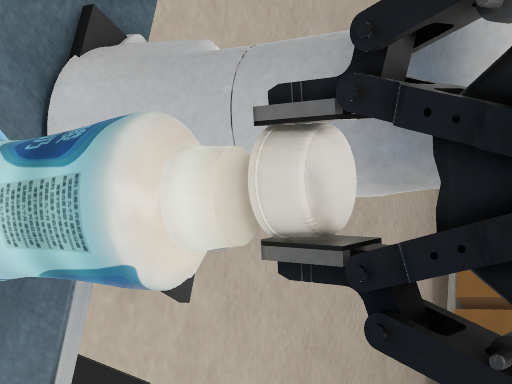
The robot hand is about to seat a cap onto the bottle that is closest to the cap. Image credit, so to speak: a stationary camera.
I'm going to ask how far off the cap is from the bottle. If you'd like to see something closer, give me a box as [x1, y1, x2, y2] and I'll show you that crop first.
[160, 80, 410, 330]
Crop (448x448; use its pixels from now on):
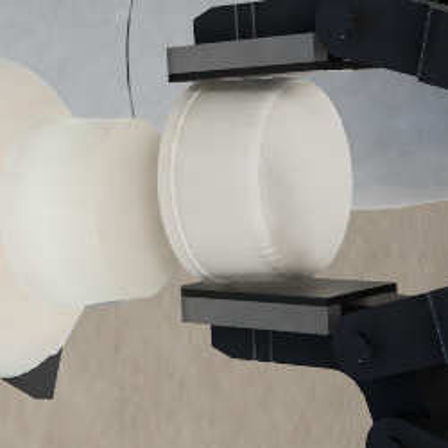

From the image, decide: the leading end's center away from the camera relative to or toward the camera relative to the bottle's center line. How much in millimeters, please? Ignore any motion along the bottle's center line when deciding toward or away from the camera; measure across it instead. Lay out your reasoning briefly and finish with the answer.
Leading end at (213, 181), bottle at (140, 207)
Gap along the axis ≈ 9.5 mm
Pushed straight on, it lands at (170, 184)
Its miss has a component of 31.6 px away from the camera
Scale that way ≈ 2.44 px/mm
Offset = 31.6 / 2.44 = 13.0 mm
Answer: Away, 13.0 mm

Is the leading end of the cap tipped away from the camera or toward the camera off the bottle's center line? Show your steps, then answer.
Leading end at (213, 181)
20 mm back along its center line: (303, 178)
If it were straight, that would be at (307, 175)
The difference has a component of 3.9 px toward the camera
At about 2.05 px/mm, that's 3.9 / 2.05 = 1.9 mm
Its rear end leans asin(1.9 / 20) = 5° that way, so its leading end points away from the camera
Answer: Away

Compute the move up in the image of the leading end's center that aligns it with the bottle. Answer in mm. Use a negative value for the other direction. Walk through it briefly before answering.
Leading end at (213, 181), bottle at (140, 207)
Gap along the axis ≈ 9.5 mm
Pushed straight on, it lands at (170, 184)
Its miss has a component of 21.0 px up in the image
Scale that way ≈ 5.11 px/mm
Offset = 21.0 / 5.11 = 4.1 mm
Answer: -4.1

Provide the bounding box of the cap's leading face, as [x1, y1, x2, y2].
[156, 79, 264, 284]

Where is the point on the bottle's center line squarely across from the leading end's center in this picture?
(184, 205)
